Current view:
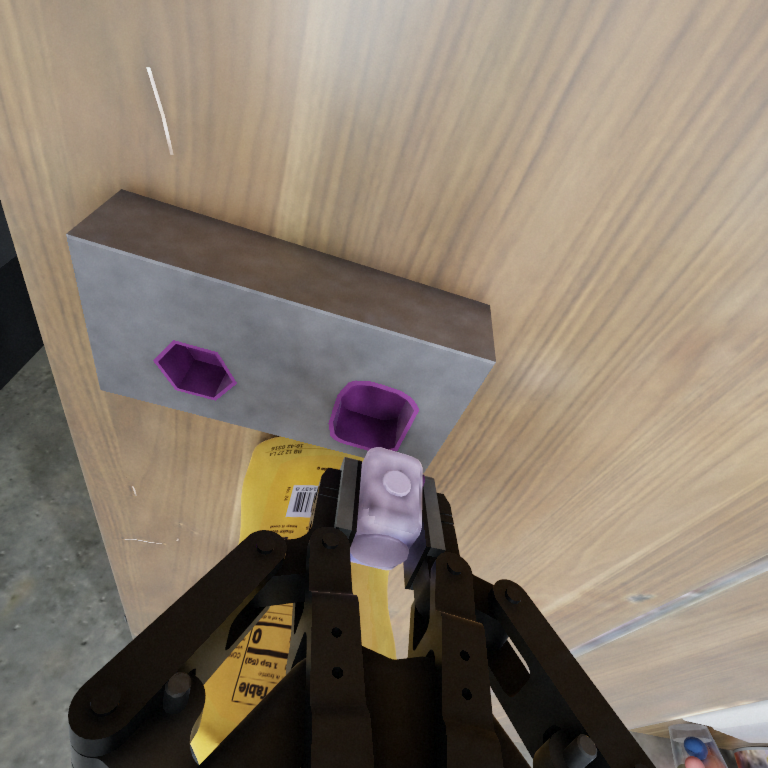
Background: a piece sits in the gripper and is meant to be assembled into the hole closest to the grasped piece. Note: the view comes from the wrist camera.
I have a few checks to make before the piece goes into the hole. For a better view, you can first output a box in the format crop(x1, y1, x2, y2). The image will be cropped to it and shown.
crop(290, 330, 540, 580)
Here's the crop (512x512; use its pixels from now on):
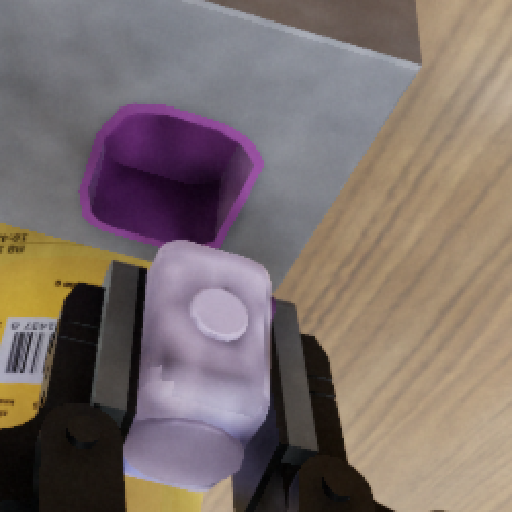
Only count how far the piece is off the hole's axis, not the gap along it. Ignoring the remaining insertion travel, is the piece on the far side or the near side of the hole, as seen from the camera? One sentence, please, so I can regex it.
It is on the far side.
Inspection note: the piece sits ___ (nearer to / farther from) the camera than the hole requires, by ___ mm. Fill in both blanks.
Farther from, 1.9 mm
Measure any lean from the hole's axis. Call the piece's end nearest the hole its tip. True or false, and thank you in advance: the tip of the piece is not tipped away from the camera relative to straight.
False
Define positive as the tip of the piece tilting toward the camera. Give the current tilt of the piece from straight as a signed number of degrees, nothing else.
-3
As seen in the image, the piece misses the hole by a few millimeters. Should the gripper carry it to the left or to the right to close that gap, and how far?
To the left, 8.7 mm
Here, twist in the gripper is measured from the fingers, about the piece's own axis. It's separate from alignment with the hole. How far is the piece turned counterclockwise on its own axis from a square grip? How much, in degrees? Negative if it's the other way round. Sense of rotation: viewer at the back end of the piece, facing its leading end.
-1
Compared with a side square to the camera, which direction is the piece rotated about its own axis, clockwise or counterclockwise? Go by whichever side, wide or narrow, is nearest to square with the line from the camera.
clockwise
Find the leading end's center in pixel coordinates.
(195, 290)
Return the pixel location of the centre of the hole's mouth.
(166, 183)
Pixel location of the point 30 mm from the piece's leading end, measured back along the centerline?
(184, 433)
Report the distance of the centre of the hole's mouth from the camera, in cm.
20.0 cm
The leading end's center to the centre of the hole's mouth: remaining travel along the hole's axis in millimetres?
24.3 mm
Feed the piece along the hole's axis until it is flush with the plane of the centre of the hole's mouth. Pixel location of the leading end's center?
(206, 194)
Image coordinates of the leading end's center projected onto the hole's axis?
(151, 279)
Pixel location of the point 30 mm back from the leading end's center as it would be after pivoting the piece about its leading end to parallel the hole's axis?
(178, 437)
